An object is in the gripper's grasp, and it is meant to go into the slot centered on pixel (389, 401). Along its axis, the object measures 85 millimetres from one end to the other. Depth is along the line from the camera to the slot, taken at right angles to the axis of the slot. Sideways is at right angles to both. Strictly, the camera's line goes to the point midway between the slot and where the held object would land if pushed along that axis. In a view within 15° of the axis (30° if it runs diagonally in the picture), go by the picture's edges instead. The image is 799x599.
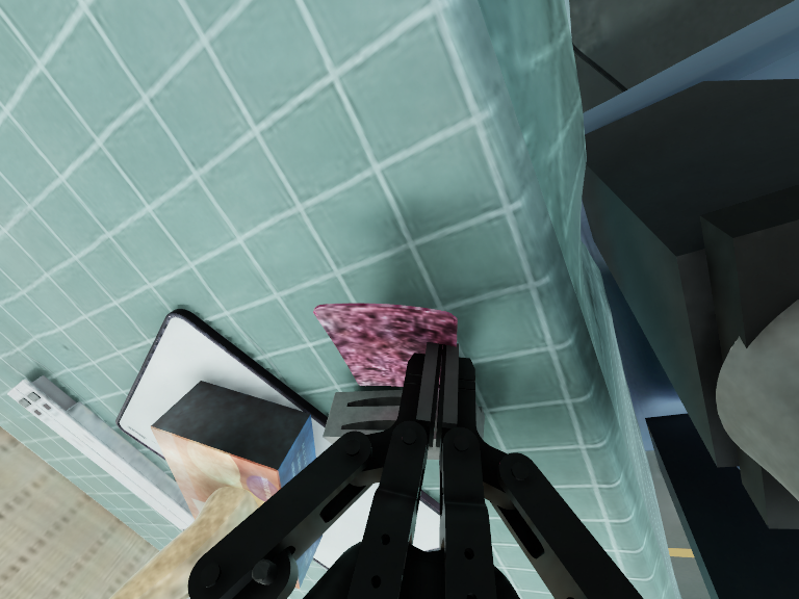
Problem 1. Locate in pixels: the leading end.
x=406, y=387

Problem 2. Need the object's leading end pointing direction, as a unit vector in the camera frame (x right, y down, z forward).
[0.12, 0.56, 0.82]

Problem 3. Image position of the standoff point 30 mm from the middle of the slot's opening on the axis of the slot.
x=368, y=376

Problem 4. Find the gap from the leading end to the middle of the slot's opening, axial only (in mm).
7 mm

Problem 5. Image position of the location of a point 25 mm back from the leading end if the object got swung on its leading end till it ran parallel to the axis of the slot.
x=389, y=365

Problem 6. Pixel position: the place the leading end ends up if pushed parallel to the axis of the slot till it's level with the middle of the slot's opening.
x=410, y=393

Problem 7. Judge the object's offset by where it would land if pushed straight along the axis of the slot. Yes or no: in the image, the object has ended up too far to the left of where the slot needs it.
No

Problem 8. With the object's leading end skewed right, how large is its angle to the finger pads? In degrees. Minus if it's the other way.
4

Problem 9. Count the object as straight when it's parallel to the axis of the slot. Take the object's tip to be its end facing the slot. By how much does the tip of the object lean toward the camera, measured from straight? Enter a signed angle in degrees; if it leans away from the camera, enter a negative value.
-16°
